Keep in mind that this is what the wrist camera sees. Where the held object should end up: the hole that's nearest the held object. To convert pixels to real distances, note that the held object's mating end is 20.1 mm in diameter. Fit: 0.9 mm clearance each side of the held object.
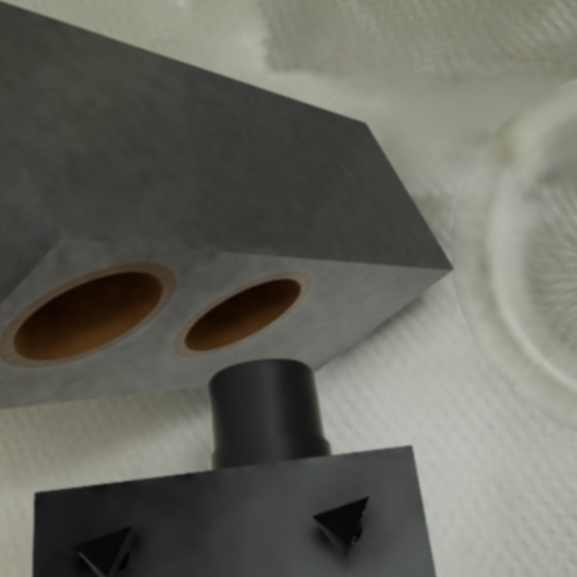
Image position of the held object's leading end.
(260, 374)

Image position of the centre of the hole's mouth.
(243, 316)

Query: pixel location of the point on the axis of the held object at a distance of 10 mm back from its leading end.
(267, 434)

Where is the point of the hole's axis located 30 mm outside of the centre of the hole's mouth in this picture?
(326, 470)

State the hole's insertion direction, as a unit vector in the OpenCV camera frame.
[-0.46, -0.86, 0.23]

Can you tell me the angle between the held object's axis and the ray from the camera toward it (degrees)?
73

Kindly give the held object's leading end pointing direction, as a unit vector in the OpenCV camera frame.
[-0.12, -0.96, 0.25]

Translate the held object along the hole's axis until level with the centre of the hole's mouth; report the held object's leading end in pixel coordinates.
(228, 313)

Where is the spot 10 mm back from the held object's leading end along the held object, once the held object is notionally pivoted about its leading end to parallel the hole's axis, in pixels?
(289, 427)

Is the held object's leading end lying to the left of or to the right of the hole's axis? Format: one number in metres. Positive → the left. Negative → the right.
0.0020

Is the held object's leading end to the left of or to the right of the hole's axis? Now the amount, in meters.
0.0020 m left

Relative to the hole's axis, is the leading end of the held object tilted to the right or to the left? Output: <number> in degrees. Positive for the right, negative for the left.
20

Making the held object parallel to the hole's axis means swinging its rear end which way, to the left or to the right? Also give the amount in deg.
20° right

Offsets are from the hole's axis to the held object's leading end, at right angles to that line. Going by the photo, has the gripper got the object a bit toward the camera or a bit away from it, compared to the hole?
A bit toward the camera, 4.5 mm.

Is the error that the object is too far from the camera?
No
